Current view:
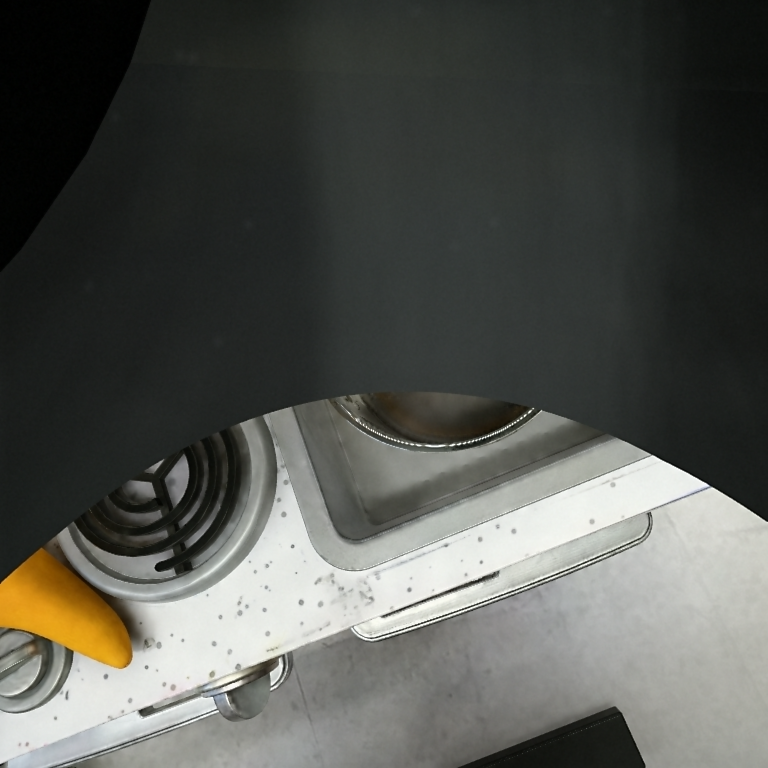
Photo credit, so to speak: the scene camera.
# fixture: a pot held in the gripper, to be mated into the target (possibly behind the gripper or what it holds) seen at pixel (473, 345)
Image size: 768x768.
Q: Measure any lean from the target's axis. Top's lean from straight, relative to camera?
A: 2.9° toward the camera.

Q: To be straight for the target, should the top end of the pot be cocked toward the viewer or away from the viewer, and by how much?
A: Away from the viewer, 2.9°

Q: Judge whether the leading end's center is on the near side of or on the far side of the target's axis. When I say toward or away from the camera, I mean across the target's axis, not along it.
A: near side

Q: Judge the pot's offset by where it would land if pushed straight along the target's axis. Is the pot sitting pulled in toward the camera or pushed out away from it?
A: Pulled in toward the camera, 6.5 mm.

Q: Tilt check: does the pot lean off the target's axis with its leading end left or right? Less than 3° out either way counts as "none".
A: right

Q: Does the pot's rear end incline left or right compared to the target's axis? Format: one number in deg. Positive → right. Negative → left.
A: -8.9

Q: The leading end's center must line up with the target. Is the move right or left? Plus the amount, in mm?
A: 9.6 mm right

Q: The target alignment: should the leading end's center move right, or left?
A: right

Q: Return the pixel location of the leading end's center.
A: (456, 347)

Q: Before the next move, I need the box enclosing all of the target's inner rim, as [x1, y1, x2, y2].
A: [255, 166, 725, 549]

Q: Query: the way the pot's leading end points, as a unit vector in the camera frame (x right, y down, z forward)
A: [0.27, 0.21, 0.94]

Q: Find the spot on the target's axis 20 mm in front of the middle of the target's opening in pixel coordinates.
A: (474, 334)

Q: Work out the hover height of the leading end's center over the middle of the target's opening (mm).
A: 13.7

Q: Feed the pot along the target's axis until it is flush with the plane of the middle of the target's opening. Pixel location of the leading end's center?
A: (455, 355)

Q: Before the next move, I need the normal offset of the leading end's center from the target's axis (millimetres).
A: 11.6
